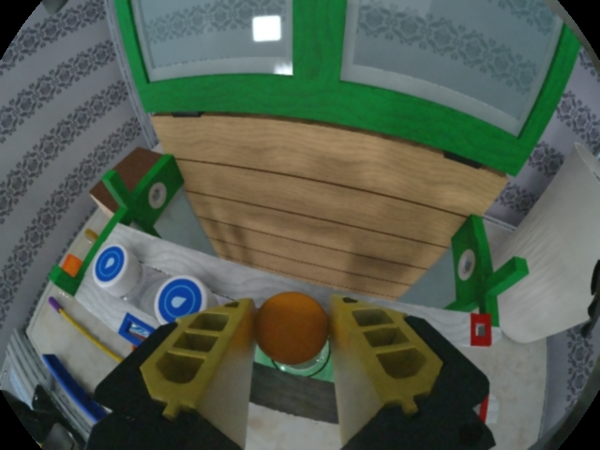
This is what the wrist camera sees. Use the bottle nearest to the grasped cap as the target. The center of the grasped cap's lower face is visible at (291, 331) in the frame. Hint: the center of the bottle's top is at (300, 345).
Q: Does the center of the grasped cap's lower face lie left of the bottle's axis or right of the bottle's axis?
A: left
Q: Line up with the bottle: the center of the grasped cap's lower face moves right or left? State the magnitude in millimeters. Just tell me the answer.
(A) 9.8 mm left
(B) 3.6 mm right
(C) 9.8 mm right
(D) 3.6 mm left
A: B
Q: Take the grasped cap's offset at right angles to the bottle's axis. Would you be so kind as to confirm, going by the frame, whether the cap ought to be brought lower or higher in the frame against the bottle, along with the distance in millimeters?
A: Lower, 6.0 mm
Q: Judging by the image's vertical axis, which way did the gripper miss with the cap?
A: Up
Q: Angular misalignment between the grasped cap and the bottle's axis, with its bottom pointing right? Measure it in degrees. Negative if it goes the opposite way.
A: -1
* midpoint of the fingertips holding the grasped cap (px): (291, 306)
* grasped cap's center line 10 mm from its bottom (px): (291, 327)
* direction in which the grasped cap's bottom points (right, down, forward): [-0.02, 0.55, 0.84]
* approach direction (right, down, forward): [-0.01, 0.60, 0.80]
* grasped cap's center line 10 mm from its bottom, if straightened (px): (291, 326)
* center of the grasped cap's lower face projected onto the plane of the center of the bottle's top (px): (291, 332)
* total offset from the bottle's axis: 7.0 mm
